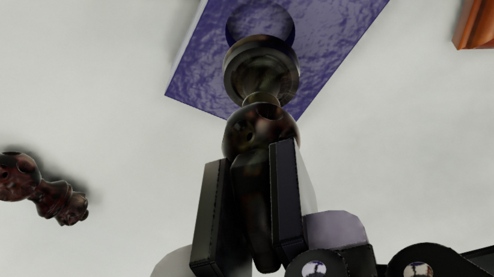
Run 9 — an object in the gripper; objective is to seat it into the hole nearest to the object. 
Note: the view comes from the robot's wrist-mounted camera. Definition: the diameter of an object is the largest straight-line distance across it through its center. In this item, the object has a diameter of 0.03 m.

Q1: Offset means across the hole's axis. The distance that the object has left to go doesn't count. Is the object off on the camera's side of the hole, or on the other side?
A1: the camera's side

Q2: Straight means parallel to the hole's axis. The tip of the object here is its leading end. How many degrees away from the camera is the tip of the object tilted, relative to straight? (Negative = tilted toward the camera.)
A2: 2°

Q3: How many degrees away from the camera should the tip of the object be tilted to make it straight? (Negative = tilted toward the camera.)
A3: -2°

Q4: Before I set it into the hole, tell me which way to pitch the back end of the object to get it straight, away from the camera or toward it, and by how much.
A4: Away from the camera by 2°
